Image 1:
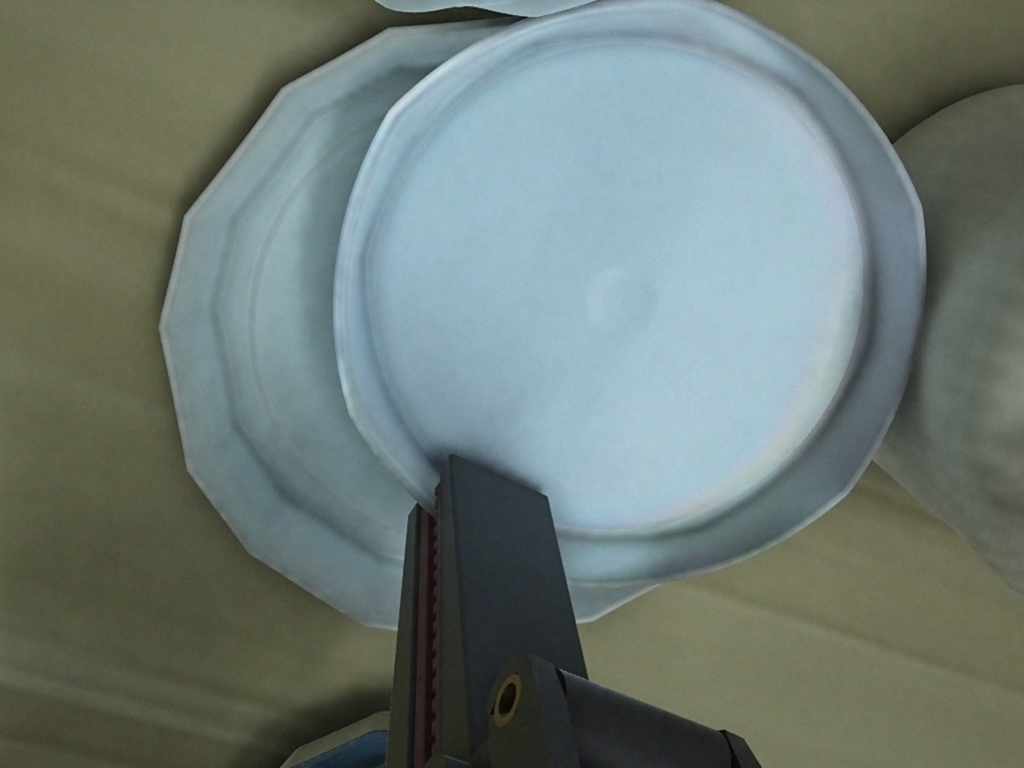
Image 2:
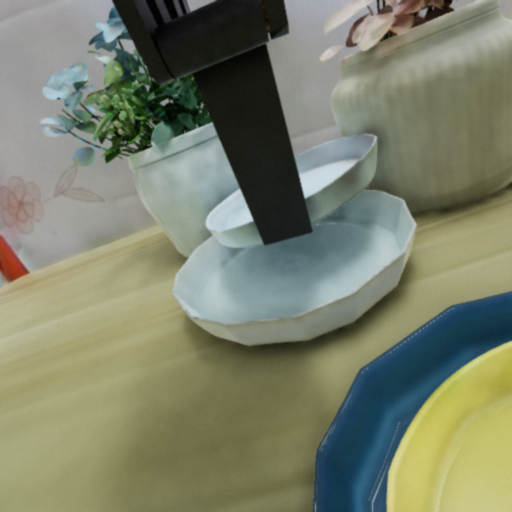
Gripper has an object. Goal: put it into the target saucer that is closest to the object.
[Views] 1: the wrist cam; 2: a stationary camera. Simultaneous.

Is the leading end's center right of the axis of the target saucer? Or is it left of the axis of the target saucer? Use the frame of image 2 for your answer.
right
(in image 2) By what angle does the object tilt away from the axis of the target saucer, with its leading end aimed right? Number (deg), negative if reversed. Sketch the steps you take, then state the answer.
Leading end at (293, 202)
10 mm back along its center line: (286, 188)
If it were straight, that would be at (289, 187)
The difference has a component of 2.3 px left
At about 1.65 px/mm, that's 2.3 / 1.65 = 1.4 mm
Its back end leans asin(1.4 / 10) = 8° that way, so its leading end points right
Final answer: +8
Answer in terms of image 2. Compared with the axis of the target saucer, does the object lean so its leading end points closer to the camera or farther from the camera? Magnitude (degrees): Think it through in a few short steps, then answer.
If it were straight, the object would be seen about 71° from end-on
It's seen about 73° from end-on
Its back end leans 73 - 71 = 2° farther from the camera, so its leading end points closer to the camera
Final answer: closer, 2°
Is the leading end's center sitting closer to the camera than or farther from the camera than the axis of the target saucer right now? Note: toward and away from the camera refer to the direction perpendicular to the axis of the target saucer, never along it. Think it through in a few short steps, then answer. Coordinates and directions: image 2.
Image 2: leading end at (293, 202), target saucer at (282, 239)
Image 1: leading end at (619, 299), target saucer at (502, 359)
Let g be the gap along the axis, d the offset away from image 2's camera, and s the offset to the right in image 2
s ≈ 13.3 mm
In image 2 it looks 19.5 mm out along the axis: 0.91 g + 0.42 d - 0.02 s = 19.5
In image 1 it looks -1.1 mm out along the axis: 0.32 g - 0.62 d + 0.72 s = -1.1
Solving: g = 11.1 mm, d = 23.0 mm
Final answer: farther
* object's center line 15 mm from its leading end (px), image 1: (630, 311)
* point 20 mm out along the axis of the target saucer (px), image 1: (516, 390)
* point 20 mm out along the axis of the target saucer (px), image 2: (271, 208)
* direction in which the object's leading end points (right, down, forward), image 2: [0.47, 0.79, 0.38]
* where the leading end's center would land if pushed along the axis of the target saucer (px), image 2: (298, 218)
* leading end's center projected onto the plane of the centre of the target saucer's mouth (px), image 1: (606, 286)
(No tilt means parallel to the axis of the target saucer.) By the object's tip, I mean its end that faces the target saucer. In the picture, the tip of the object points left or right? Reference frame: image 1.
right
